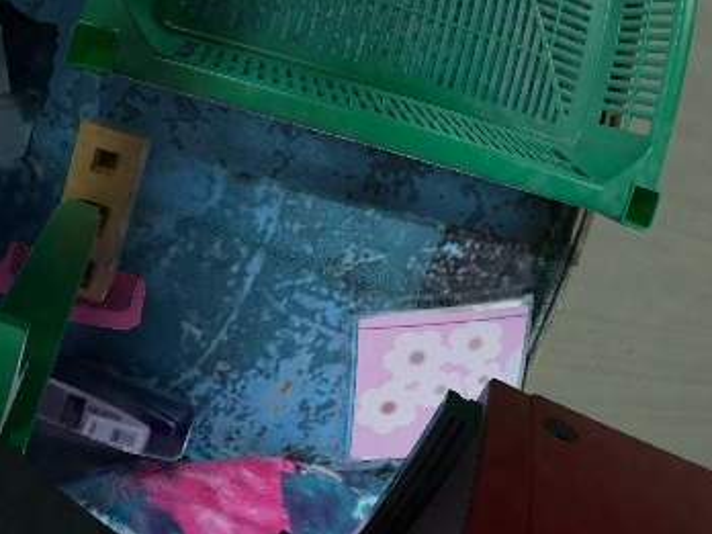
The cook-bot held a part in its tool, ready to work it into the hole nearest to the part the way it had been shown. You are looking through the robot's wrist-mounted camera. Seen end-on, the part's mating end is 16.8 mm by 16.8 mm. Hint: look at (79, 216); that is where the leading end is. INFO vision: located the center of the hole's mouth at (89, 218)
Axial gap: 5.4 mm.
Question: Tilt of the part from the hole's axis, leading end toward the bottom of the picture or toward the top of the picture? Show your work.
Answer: Leading end at (79, 216)
50 mm back along its center line: (62, 254)
If it were straight, that would be at (46, 247)
The difference has a component of 6.7 px toward the bottom of the picture
At about 2.27 px/mm, that's 6.7 / 2.27 = 3.0 mm
Its rear end leans asin(3.0 / 50) = 3° that way, so its leading end points toward the top of the picture
Final answer: up
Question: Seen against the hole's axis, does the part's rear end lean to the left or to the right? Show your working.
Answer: Leading end at (79, 216)
50 mm back along its center line: (62, 254)
If it were straight, that would be at (46, 247)
The difference has a component of 15.8 px to the right
At about 2.29 px/mm, that's 15.8 / 2.29 = 6.9 mm
Its rear end leans asin(6.9 / 50) = 8° that way, so its leading end points to the left
Final answer: right
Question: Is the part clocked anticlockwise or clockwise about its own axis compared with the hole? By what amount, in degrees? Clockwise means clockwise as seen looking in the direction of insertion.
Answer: clockwise, 3°
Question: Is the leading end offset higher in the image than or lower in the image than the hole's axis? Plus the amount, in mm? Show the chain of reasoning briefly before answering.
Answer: Leading end at (79, 216), hole at (89, 218)
Gap along the axis ≈ 5.4 mm
Pushed straight in, it lands at (82, 214)
Its miss has a component of 3.6 px toward the top of the picture
Scale that way ≈ 1.92 px/mm
Offset = 3.6 / 1.92 = 1.9 mm
Final answer: higher, 1.9 mm
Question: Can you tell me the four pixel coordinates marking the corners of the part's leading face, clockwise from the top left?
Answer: (68, 196), (100, 206), (91, 237), (59, 226)
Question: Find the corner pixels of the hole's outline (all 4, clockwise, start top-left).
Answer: (77, 197), (110, 207), (102, 239), (69, 228)
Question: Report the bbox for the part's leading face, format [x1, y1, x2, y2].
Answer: [59, 196, 100, 237]
